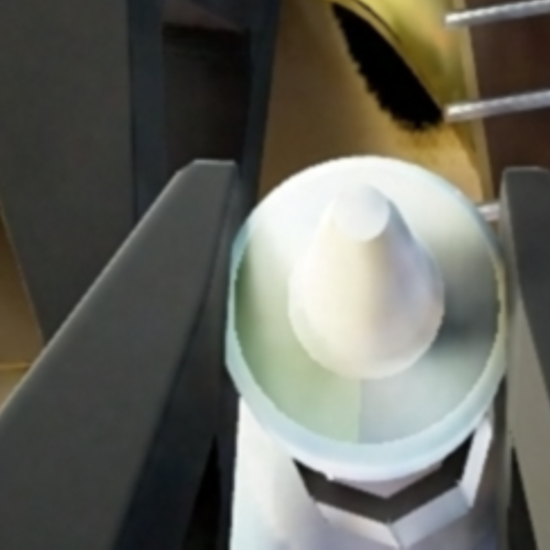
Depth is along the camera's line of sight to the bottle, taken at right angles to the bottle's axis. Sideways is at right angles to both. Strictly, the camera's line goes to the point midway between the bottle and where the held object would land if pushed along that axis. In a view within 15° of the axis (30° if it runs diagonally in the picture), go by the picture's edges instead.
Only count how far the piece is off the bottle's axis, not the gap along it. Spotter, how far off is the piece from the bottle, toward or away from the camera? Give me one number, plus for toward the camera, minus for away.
-3 mm

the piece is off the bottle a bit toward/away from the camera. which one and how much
away, 3 mm

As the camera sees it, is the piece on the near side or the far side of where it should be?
the far side

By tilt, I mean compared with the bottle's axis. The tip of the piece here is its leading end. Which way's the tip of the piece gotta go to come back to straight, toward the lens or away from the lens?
Toward

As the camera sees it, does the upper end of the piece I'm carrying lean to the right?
Yes

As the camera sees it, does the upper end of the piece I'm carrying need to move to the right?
No
